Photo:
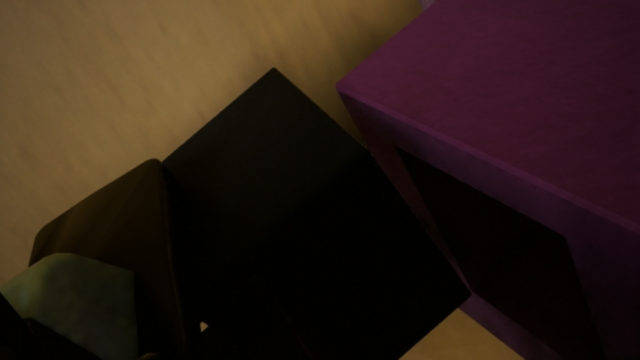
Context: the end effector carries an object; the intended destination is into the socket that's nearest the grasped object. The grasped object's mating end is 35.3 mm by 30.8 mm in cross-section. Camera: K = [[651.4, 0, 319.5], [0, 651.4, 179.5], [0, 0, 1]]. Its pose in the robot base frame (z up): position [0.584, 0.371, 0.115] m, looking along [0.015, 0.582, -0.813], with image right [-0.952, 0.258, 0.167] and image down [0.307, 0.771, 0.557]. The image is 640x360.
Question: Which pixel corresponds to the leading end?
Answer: (374, 179)
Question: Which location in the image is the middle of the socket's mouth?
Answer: (505, 269)
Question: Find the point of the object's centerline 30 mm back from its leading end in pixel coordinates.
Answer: (225, 309)
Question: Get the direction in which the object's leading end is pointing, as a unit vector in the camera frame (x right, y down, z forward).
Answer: [0.75, -0.66, 0.03]
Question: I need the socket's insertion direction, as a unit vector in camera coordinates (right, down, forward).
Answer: [0.75, -0.64, 0.18]
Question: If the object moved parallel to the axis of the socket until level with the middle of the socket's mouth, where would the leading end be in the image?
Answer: (395, 160)
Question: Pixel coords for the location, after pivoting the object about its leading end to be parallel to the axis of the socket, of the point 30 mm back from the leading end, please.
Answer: (221, 311)
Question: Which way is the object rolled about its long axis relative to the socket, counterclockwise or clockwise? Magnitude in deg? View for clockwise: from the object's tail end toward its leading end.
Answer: clockwise, 1°
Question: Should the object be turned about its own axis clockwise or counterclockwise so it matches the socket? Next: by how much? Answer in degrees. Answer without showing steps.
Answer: counterclockwise, 1°
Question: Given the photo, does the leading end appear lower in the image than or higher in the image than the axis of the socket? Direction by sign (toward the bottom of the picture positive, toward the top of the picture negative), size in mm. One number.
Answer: -22.7
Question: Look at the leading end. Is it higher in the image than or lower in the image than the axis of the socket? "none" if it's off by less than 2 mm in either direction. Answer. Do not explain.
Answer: higher
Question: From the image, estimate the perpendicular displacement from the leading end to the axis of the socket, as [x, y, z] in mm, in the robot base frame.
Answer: [-9.6, 12.5, 16.5]
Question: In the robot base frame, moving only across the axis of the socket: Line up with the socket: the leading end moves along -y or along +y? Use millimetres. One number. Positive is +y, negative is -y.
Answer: 12.5
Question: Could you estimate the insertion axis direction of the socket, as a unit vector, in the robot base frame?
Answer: [-0.91, -0.19, -0.38]
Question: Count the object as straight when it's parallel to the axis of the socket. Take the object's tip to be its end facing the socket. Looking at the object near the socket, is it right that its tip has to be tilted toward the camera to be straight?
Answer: No
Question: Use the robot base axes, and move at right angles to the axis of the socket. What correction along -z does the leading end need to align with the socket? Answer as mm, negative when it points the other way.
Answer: -16.5
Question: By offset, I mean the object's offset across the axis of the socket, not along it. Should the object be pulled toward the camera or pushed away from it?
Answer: pulled
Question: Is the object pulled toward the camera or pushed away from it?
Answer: pushed
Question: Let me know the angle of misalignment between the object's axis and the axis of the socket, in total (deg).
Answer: 9°
